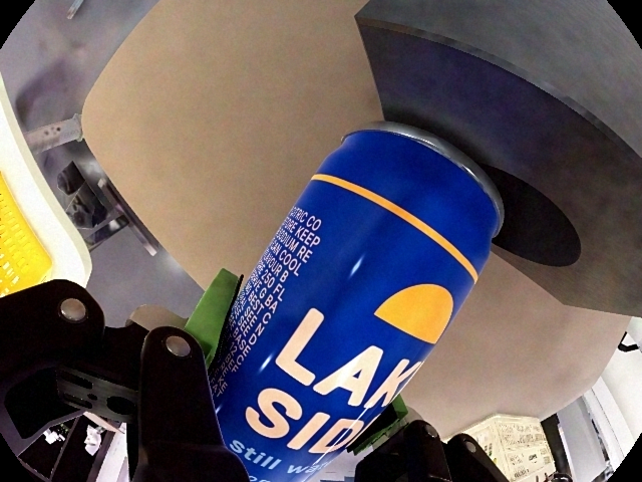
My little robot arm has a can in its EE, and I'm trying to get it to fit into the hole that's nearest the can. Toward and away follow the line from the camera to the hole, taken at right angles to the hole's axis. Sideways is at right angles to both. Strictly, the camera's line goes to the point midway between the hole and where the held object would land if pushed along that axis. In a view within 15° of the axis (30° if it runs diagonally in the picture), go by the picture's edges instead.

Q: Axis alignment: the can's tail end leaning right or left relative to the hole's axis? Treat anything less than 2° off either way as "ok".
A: ok

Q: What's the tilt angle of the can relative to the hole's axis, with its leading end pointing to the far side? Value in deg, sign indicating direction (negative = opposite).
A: 3
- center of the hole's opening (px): [497, 218]
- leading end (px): [423, 179]
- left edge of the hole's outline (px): [420, 173]
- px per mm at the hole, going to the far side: 1.2
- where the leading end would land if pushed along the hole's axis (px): [427, 172]
